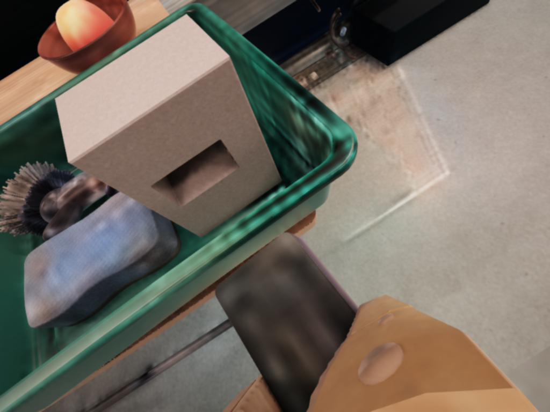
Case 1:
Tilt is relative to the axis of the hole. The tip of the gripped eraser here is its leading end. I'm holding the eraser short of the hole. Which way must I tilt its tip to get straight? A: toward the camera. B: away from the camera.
B

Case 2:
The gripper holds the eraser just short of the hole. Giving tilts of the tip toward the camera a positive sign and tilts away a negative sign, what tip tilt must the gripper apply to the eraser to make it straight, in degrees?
-7°

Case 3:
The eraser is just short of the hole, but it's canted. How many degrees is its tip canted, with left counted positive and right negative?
+3°

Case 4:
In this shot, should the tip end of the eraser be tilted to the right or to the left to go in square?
It should be tilted to the right.

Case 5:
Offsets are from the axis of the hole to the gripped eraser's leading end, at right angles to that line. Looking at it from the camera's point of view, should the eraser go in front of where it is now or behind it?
front

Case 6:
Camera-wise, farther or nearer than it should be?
Farther

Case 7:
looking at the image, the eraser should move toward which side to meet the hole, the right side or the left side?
the left side
